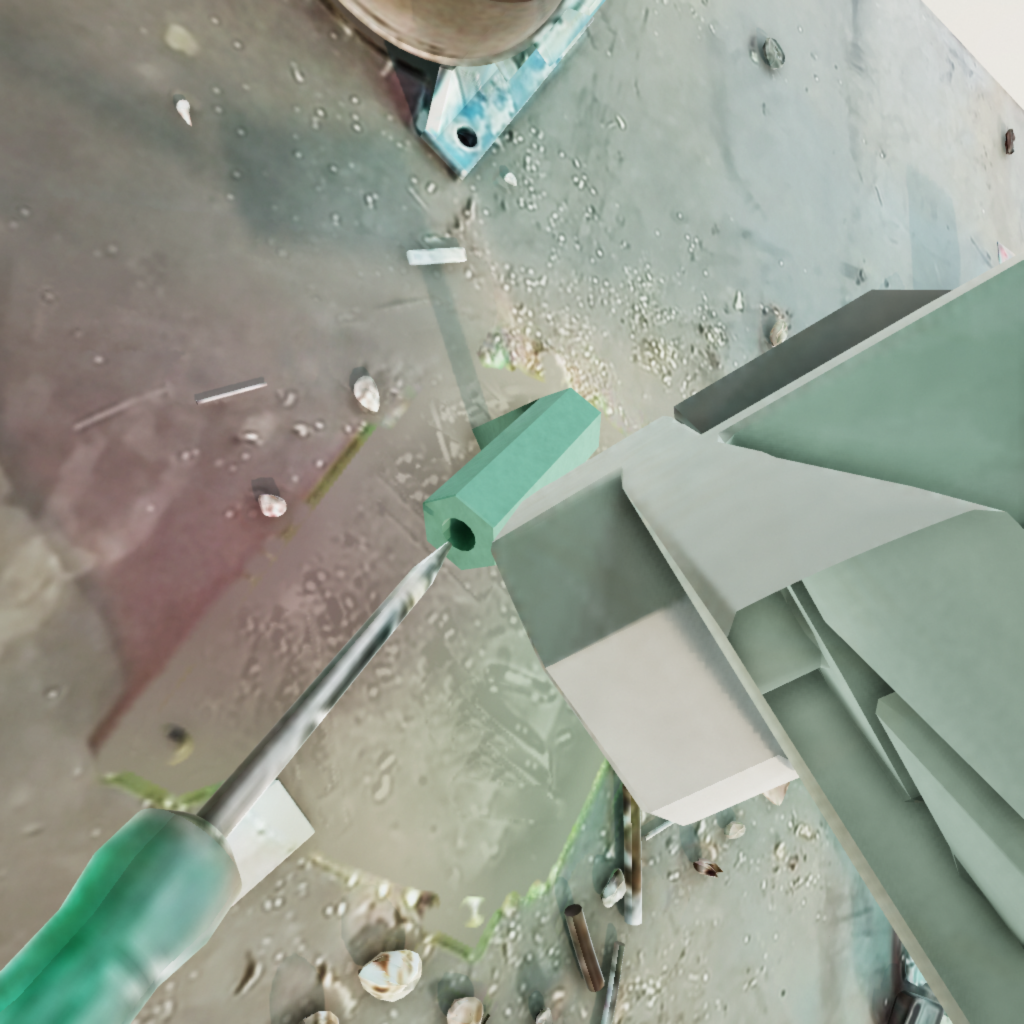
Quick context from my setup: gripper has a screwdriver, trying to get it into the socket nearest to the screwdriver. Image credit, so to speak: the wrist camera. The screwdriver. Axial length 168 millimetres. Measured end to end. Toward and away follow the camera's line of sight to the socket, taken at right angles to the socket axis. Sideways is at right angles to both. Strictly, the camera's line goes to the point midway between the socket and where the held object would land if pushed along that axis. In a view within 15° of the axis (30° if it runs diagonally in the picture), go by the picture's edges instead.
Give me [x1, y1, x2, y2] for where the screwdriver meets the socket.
[350, 490, 510, 650]
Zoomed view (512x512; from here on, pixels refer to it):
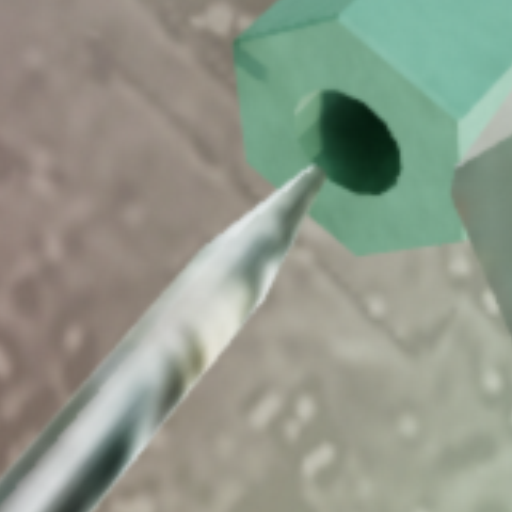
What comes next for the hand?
Tilt the screwdriver's tail end 3° left and 13° to the far side, pivoting on its leading end. Then slide it straight in.
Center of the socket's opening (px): (347, 143)
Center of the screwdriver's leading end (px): (316, 174)
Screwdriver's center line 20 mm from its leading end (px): (191, 323)
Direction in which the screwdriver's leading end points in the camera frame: [0.33, -0.45, 0.83]
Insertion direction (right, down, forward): [0.49, -0.53, 0.69]
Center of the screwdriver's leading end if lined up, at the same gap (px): (317, 173)
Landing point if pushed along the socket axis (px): (345, 144)
